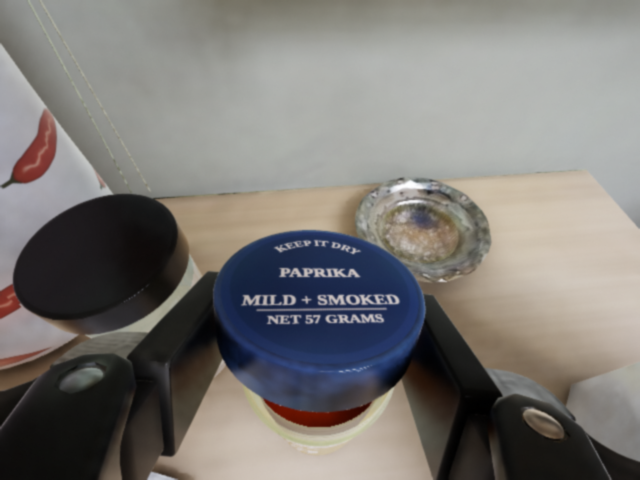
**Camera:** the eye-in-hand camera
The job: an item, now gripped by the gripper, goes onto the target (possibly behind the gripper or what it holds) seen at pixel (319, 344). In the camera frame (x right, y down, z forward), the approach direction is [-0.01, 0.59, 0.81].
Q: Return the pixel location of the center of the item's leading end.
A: (316, 317)
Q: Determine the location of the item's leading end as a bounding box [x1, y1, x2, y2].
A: [216, 261, 414, 413]
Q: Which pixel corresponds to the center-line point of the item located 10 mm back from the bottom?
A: (320, 288)
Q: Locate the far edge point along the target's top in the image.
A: (319, 274)
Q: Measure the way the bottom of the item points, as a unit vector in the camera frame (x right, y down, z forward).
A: [-0.08, 0.85, 0.53]
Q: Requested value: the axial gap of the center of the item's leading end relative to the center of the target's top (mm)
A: 11.6 mm
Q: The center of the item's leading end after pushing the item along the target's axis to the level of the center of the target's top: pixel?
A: (316, 332)
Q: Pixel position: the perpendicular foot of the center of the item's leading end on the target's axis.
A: (319, 329)
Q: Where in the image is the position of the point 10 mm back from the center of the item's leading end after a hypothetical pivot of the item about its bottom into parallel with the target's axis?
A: (316, 301)
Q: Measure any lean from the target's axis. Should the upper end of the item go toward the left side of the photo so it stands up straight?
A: Yes
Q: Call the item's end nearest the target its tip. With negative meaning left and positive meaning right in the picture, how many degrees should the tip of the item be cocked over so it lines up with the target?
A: 4°
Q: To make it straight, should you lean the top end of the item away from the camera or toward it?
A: toward
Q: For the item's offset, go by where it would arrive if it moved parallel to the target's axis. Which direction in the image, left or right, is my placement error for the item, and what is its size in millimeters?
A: Left, 0.7 mm
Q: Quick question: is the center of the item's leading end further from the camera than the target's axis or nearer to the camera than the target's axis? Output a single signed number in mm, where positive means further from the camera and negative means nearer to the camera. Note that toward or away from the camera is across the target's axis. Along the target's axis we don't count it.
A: 3.3
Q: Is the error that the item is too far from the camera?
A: Yes
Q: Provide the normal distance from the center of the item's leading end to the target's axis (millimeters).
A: 3.4 mm
